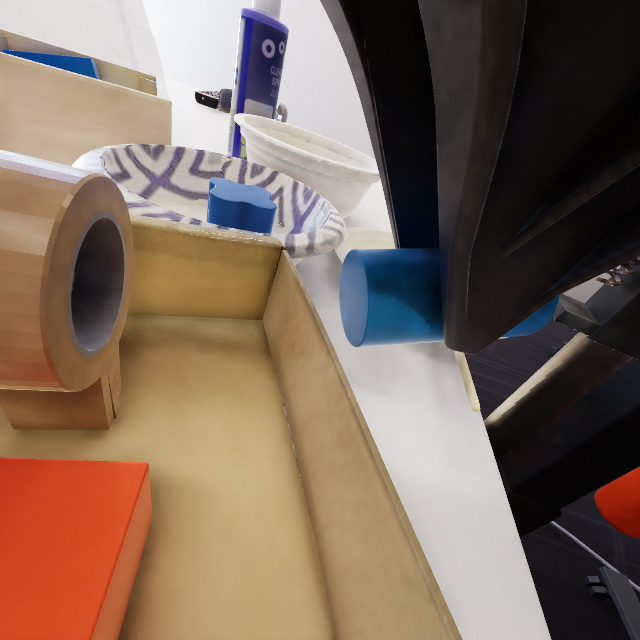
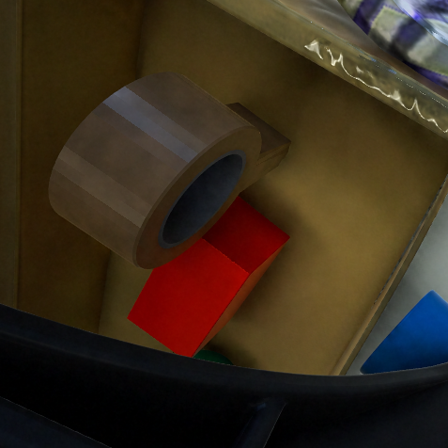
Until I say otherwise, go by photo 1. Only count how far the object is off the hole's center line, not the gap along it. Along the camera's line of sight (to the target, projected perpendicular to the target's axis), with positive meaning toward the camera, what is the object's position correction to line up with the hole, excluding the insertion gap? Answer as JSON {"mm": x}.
{"mm": 1.7}
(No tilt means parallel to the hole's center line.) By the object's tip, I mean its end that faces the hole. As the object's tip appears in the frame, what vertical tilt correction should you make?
Tip tilted up
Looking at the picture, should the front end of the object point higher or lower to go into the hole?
higher
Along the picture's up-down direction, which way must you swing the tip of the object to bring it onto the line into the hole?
Upward
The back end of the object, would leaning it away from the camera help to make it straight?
Yes
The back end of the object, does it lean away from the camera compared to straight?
No
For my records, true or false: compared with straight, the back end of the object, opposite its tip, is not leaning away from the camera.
True
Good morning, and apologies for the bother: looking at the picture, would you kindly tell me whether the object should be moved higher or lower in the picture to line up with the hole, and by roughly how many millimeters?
Lower, by 6.1 mm
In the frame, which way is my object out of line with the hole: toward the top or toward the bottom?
top
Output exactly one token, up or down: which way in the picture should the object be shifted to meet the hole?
down
